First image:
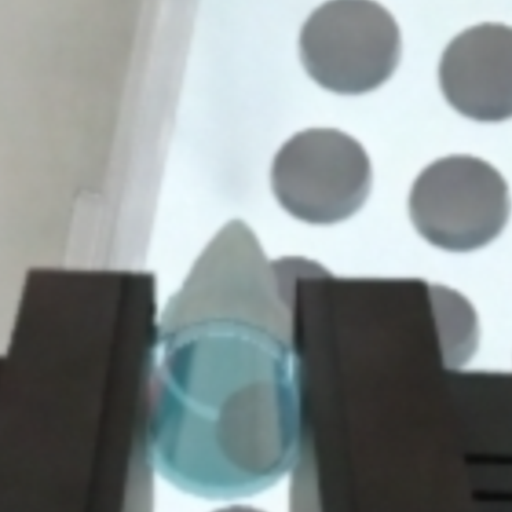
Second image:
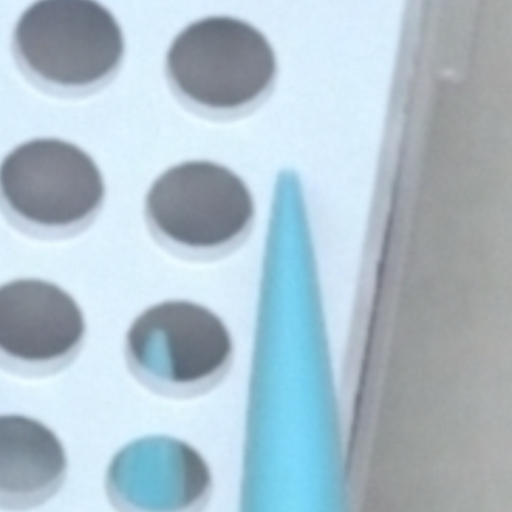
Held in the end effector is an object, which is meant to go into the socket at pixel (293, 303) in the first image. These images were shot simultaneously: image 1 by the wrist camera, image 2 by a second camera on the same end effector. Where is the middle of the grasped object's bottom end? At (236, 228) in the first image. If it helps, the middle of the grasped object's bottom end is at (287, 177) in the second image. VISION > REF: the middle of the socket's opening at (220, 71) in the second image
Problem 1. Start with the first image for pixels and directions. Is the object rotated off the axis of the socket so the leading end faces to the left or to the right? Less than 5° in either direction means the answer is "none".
none

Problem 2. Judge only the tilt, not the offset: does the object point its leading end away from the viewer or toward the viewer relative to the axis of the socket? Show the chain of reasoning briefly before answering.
If it were straight, the object would be seen about 20° from end-on
It's seen about 7° from end-on
Its tail end leans 20 - 7 = 13° toward the viewer, so its leading end points away from the viewer
=> away

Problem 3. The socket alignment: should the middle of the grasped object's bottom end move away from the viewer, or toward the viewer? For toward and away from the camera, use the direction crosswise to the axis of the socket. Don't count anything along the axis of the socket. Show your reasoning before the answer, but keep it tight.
The first image: leading end at (236, 228), socket at (293, 303)
The second image: leading end at (287, 177), socket at (220, 71)
Let g be the gap along the axis, d the offset away from the first image's camera, and s the offset to the right in the first image
s ≈ -4.1 mm
In the first image it looks -5.7 mm out along the axis: 0.37 g + 0.93 d + 0.02 s = -5.7
In the second image it looks 6.7 mm out along the axis: 0.3 g - 0.94 d + 0.17 s = 6.7
Solving: g = 2.5 mm, d = -7.1 mm
=> away

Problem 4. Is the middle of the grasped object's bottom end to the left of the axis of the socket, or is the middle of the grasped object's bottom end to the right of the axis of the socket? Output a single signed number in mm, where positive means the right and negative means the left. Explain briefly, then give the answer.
Leading end at (236, 228), socket at (293, 303)
Gap along the axis ≈ 2.5 mm
Pushed straight in, it lands at (236, 216)
Its miss has a component of 54.5 px to the left
Scale that way ≈ 13.18 px/mm
Offset = 54.5 / 13.18 = 4.1 mm
=> -4.1

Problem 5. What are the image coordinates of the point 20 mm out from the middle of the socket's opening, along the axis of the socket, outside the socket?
(299, 410)

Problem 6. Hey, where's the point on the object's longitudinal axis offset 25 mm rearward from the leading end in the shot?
(232, 277)

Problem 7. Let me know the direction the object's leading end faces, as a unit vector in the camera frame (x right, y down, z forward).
[0.09, -0.01, 1.00]

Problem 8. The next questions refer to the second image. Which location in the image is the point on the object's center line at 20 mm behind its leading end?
(290, 342)

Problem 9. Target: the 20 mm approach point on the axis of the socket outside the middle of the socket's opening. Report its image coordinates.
(211, 165)

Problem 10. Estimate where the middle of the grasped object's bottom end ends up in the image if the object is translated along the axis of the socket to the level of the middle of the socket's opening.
(288, 165)
